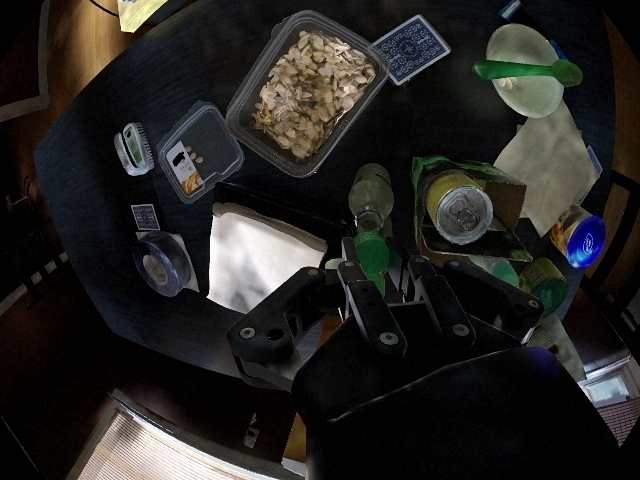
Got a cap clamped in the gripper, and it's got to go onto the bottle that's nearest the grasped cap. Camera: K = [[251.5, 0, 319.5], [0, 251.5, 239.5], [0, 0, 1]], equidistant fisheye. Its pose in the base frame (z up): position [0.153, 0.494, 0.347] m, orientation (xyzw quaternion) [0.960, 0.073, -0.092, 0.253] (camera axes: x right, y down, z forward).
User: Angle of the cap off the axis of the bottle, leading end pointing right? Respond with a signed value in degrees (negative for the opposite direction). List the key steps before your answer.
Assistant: Leading end at (366,248)
10 mm back along its center line: (369,253)
If it were straight, that would be at (365,256)
The difference has a component of 3.2 px right
At about 1.48 px/mm, that's 3.2 / 1.48 = 2.2 mm
Its back end leans asin(2.2 / 10) = 13° that way, so its leading end points left
=> -13
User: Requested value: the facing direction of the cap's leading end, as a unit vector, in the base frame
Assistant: [-0.20, -0.21, -0.96]
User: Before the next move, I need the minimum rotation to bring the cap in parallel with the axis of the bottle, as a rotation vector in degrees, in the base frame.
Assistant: [12, -11, 0]
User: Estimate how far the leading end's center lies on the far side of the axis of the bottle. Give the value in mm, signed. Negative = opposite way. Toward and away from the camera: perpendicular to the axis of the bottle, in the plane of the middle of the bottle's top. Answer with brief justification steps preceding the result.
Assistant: Leading end at (366,248), bottle at (368,229)
Gap along the axis ≈ 30.9 mm
Pushed straight on, it lands at (368,229)
Its miss has a component of 0.4 px away from the camera
Scale that way ≈ 1.1 px/mm
Offset = 0.4 / 1.1 = 0.4 mm
=> 0.4
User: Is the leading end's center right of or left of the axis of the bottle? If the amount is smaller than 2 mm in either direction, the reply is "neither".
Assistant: neither
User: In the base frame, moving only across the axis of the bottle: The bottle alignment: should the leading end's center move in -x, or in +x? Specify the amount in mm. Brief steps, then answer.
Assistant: Move right ≈ -0.3 mm, along [1.00, 0.09, 0.00]
Move away from the camera ≈ -0.4 mm, along [0.09, -1.00, 0.00]
x: -0.3 × 1.0 + -0.4 × 0.09 = -0.3 mm
=> -x, 0.3 mm
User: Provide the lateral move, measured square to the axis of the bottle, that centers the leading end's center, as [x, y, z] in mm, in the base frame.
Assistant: [-0.3, 0.3, 0.0]
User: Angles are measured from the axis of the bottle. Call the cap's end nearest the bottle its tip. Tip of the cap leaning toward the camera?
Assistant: No
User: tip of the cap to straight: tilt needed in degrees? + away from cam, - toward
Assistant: -11°
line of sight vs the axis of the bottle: 26°
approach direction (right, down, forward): [0.21, -0.47, 0.86]
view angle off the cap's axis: 23°
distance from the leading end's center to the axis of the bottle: 0.4 mm
